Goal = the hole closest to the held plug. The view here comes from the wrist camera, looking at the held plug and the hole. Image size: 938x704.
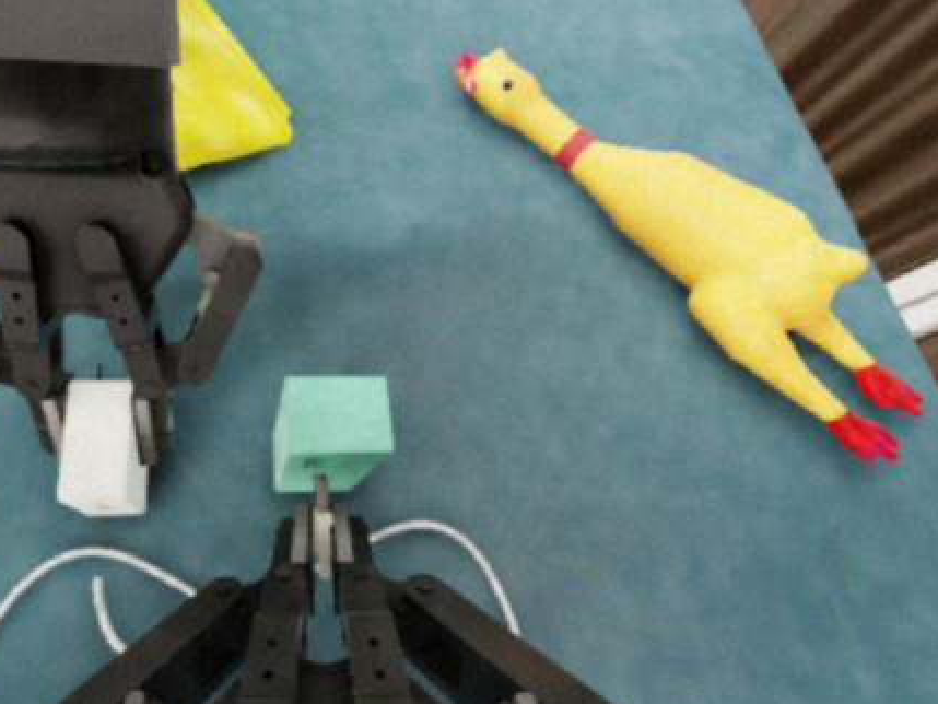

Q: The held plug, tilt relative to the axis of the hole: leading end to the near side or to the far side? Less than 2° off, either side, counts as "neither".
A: Near side
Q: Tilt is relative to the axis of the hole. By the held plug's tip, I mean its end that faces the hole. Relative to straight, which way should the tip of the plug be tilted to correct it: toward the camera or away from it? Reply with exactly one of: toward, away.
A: away
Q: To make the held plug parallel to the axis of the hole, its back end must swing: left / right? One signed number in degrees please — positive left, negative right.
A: -1.1
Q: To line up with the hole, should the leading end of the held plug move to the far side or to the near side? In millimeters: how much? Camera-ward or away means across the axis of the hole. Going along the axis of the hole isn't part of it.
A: Hard to tell from this view: somewhere between 5 mm to the near side and 10 mm to the far side. A closer look or another angle would help.
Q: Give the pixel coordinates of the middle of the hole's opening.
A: (315, 462)
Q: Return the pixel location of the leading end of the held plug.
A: (320, 477)
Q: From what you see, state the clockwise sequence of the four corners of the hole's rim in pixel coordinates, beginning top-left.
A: (306, 457), (329, 456), (323, 467), (301, 467)
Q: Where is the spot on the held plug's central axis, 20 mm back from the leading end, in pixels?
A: (322, 531)
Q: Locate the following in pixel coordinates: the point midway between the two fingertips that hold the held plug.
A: (322, 534)
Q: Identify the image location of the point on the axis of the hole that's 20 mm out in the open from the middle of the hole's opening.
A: (318, 516)
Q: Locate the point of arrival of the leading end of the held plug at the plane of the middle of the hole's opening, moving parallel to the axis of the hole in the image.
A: (319, 460)
